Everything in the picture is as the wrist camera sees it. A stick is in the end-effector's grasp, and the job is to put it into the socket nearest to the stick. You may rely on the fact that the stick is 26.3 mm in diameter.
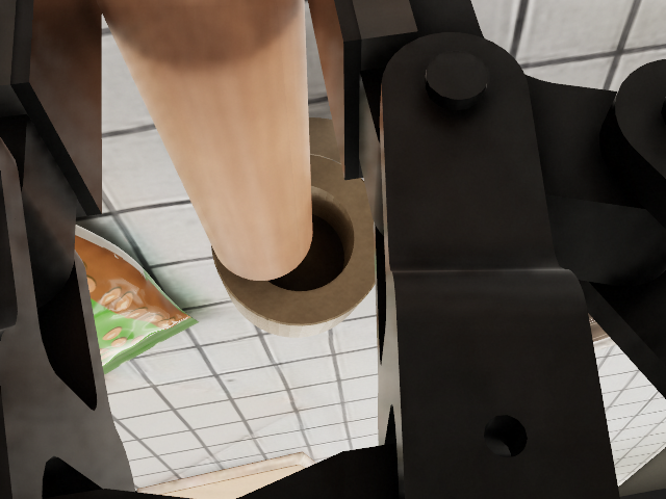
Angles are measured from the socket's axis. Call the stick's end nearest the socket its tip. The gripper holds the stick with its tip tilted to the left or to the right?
The tip is tilted to the right.
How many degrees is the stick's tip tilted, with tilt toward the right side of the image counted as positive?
3°
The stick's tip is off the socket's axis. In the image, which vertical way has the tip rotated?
Down
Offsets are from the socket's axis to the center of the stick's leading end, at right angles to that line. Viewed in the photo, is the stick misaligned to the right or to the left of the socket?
Left
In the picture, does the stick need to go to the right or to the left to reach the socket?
It needs to go to the right.
